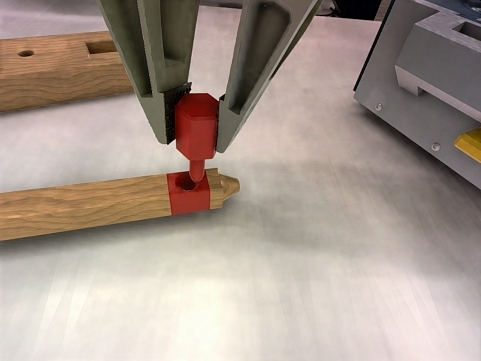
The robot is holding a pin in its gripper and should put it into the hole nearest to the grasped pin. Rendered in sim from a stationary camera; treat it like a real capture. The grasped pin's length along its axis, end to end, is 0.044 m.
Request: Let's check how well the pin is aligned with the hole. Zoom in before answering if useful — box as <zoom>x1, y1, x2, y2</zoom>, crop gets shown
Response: <zoom>140, 120, 250, 230</zoom>
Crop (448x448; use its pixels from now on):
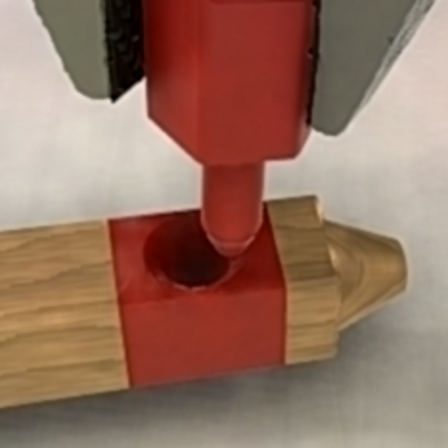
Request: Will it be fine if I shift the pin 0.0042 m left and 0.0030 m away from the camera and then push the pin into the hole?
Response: Not yet. Tilt the pin's tail end 3° left and 2° away from the camera, pivoting on its bottom. Then make that move, and guide it straight in.
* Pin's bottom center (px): (230, 248)
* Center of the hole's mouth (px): (195, 250)
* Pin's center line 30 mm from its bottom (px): (239, 54)
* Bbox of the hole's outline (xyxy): [147, 217, 242, 285]
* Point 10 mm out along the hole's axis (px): (191, 192)
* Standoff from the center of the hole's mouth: 0.0033 m
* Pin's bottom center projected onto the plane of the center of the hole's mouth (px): (230, 266)
